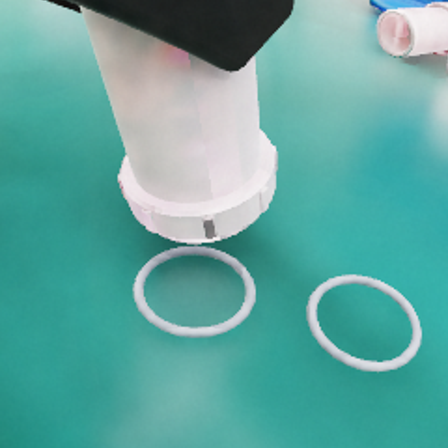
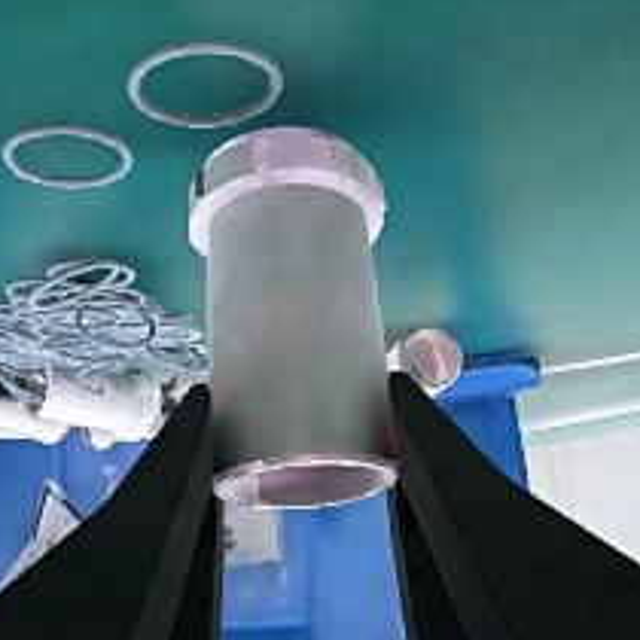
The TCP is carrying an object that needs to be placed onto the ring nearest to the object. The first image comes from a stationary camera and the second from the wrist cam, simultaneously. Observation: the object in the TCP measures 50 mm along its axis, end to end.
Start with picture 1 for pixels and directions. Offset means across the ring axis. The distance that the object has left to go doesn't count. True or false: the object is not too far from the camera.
False

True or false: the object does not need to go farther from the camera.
True

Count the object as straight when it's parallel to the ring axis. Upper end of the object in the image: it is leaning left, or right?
left

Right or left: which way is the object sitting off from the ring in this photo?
right

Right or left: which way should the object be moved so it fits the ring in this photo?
left

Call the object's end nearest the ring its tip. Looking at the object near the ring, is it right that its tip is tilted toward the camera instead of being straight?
No
